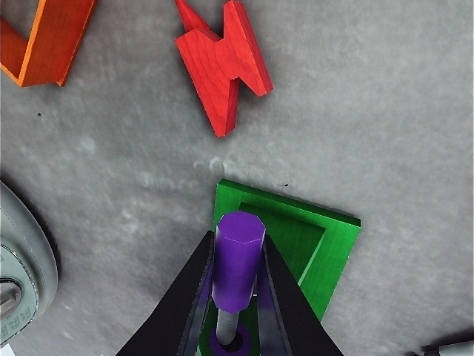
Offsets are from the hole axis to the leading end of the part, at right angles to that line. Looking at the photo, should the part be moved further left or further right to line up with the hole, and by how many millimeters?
Further right, 2.6 mm
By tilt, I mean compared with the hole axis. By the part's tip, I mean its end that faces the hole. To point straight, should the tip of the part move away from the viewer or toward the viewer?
toward
